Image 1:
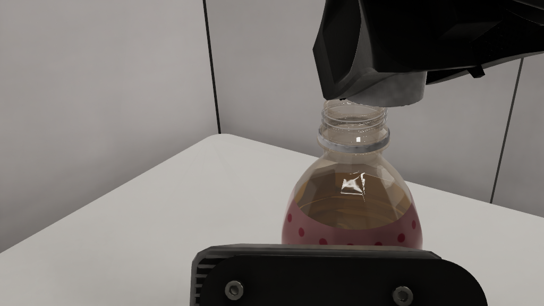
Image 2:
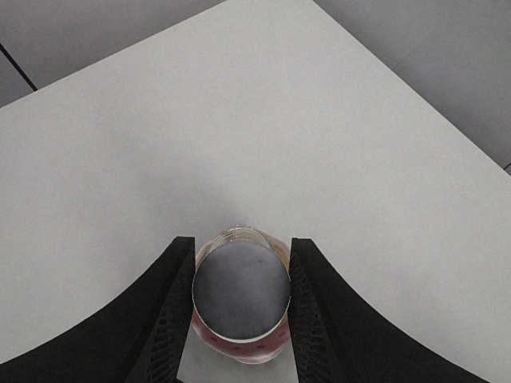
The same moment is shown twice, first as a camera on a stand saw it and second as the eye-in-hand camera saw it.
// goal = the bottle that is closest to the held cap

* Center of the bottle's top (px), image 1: [353, 103]
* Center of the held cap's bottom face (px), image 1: [380, 92]
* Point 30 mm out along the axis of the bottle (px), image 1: [356, 28]
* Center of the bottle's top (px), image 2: [239, 255]
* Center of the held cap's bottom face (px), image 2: [242, 294]
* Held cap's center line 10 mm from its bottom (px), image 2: [241, 288]
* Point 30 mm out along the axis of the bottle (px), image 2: [234, 227]
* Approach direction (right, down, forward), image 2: [0.02, 0.43, 0.90]
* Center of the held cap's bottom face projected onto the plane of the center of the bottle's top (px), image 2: [243, 299]
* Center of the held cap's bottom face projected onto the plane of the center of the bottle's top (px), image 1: [379, 116]

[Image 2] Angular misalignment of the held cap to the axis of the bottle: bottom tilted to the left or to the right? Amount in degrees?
Left, 2°

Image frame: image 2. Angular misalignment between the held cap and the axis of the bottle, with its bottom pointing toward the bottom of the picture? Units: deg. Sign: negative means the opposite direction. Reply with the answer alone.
0

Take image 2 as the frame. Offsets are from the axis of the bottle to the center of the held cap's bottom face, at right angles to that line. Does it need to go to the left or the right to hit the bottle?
left

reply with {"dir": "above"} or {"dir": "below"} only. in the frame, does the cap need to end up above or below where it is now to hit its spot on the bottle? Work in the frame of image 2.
{"dir": "above"}
